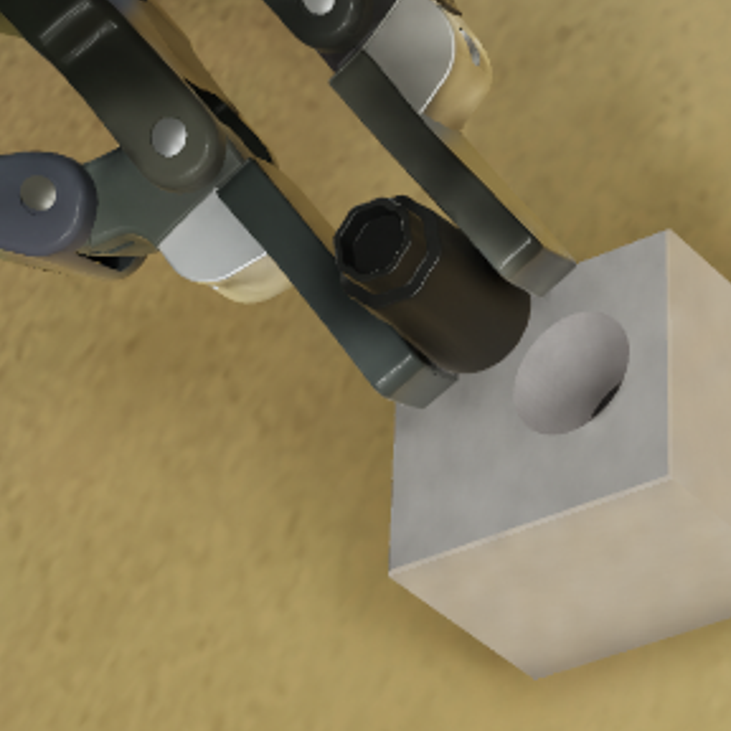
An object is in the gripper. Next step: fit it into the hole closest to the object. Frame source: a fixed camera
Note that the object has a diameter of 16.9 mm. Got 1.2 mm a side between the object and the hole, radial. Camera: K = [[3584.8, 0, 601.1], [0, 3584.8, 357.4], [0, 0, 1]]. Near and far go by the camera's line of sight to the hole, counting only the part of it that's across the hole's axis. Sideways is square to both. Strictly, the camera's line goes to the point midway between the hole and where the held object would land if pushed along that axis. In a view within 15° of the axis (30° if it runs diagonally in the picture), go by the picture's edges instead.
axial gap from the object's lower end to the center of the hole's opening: 20.5 mm
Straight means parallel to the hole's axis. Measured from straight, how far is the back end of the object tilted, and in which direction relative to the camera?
14°, toward the camera
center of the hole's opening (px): [570, 372]
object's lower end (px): [475, 315]
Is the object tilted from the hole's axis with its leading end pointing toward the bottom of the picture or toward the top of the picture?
up
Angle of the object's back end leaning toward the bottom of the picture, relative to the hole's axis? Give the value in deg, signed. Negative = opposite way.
2
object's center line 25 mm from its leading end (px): [386, 250]
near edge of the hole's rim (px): [608, 403]
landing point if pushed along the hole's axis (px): [560, 384]
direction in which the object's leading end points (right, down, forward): [0.43, 0.32, 0.84]
